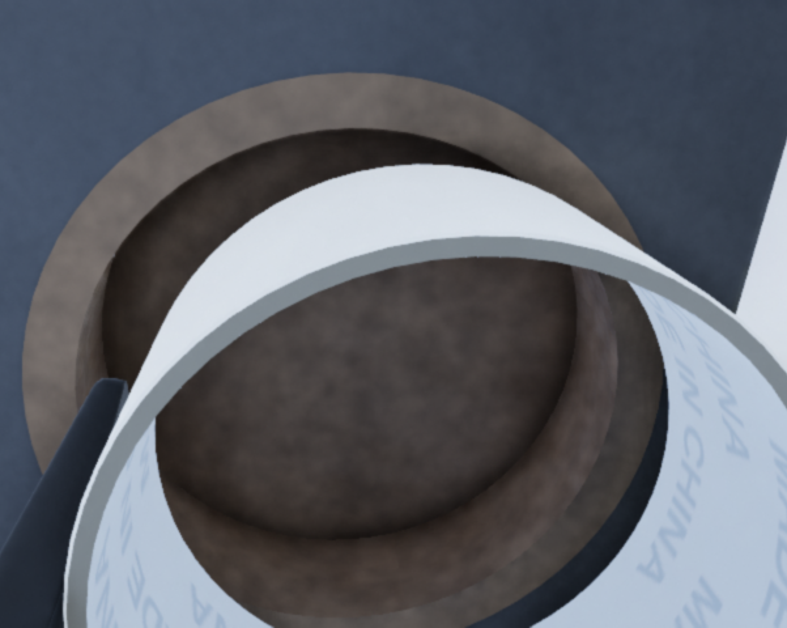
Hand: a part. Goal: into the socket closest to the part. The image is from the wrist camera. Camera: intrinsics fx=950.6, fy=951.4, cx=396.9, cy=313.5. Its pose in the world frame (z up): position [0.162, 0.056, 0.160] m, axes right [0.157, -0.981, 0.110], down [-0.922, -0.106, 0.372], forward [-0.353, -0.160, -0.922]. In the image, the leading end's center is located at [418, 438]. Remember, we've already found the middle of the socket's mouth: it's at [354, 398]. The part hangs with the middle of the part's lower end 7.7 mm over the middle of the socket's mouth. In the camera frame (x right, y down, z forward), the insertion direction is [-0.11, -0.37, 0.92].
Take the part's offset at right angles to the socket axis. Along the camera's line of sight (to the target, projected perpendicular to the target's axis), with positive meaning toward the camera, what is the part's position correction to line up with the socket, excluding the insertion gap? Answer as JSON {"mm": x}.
{"mm": 5}
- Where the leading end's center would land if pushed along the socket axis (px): [411, 413]

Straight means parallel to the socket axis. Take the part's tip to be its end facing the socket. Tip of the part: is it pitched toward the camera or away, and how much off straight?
Away, 5°

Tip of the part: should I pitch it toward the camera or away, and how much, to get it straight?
Toward, 5°
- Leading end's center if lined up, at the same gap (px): [358, 422]

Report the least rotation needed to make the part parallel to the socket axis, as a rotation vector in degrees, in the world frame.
[2, -5, 0]
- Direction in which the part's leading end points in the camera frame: [-0.10, -0.28, 0.95]

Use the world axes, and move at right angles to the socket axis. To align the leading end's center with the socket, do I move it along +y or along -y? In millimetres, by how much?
+y, 9 mm

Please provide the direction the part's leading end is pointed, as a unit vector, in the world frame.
[-0.09, -0.03, -1.00]
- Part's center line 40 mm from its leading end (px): [462, 591]
